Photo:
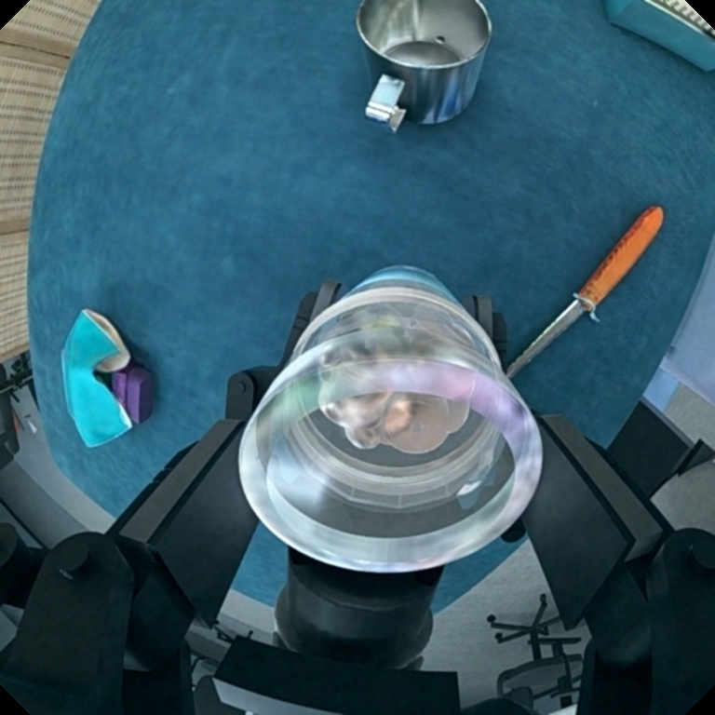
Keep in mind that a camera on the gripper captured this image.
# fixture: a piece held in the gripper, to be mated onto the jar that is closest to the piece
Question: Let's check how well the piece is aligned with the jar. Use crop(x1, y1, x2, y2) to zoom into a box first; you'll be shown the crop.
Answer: crop(200, 210, 580, 590)
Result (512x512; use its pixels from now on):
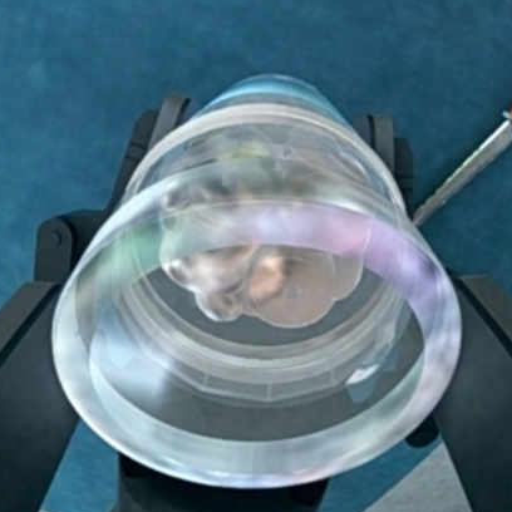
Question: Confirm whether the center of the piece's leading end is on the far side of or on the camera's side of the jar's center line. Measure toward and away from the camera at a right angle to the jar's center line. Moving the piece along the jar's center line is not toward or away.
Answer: Far side
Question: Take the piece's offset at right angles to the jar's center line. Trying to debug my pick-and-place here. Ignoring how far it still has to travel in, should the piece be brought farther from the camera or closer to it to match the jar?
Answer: Closer
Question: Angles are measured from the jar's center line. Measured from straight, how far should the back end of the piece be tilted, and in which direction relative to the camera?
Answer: 4°, toward the camera
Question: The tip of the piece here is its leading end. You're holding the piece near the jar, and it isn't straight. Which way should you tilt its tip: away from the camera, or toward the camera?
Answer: away
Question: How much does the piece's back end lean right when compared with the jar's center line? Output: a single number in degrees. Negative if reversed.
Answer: 6
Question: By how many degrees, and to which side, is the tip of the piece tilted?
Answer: 6° to the left
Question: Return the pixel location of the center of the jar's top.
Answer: (261, 293)
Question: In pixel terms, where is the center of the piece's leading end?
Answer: (257, 336)
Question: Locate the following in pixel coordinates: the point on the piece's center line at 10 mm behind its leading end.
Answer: (258, 385)
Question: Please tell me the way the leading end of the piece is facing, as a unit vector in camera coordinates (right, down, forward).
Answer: [0.06, -0.41, 0.91]
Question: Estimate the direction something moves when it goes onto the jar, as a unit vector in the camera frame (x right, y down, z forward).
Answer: [0.16, -0.35, 0.93]
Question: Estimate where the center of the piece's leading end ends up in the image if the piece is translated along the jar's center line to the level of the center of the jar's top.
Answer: (260, 311)
